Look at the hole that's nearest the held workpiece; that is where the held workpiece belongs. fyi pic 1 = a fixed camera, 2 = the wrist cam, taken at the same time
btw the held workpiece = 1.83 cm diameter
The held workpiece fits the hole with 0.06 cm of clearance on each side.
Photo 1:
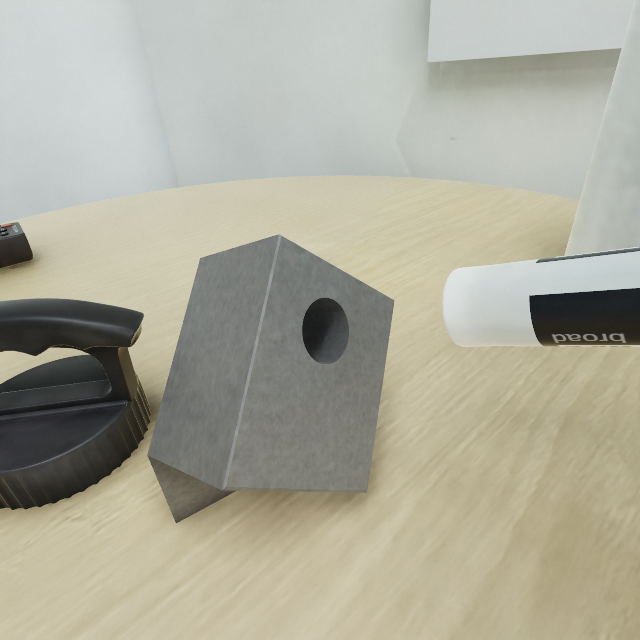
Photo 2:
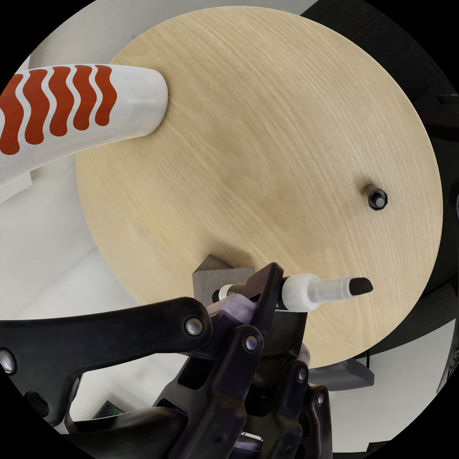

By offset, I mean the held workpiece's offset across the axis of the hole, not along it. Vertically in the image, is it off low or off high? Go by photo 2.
High
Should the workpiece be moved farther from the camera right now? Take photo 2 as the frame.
Yes
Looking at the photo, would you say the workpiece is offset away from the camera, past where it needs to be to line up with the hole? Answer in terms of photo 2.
No
